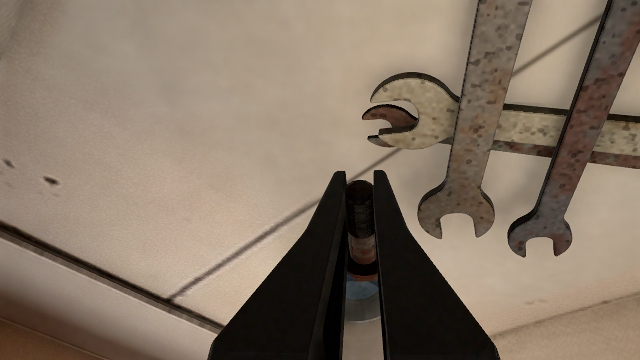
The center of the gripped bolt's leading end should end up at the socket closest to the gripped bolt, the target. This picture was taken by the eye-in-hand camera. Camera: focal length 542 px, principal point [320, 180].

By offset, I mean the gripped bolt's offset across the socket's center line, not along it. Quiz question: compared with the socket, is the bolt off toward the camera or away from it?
Toward it
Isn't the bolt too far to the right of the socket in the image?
Yes
